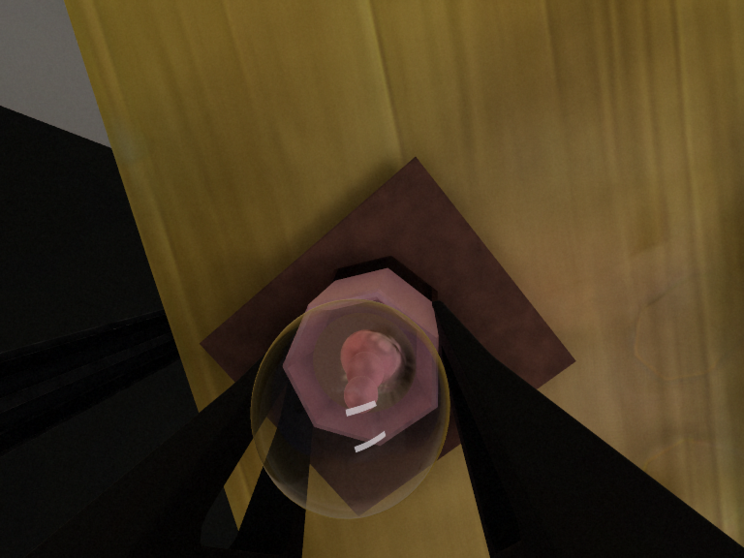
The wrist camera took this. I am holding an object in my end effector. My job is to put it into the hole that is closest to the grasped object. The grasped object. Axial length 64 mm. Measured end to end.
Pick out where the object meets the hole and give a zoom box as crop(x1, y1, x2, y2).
crop(140, 110, 520, 490)
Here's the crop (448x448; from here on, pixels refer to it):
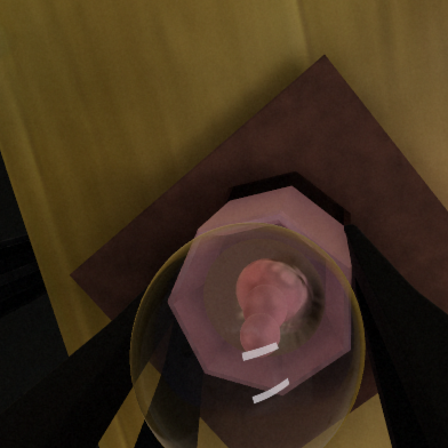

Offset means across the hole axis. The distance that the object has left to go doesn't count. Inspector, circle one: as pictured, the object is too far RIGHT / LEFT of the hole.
Left

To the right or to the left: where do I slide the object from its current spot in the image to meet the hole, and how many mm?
To the right, 0.7 mm

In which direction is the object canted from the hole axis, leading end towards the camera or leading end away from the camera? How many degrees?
0°

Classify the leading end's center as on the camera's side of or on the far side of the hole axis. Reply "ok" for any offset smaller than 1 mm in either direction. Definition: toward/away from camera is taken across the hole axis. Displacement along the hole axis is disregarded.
Far side

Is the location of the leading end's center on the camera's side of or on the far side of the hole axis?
Far side
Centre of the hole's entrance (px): (279, 248)
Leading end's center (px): (276, 257)
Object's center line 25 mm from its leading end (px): (266, 286)
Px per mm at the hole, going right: 2.9
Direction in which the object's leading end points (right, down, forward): [0.12, -0.11, 0.99]
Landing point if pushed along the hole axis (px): (276, 254)
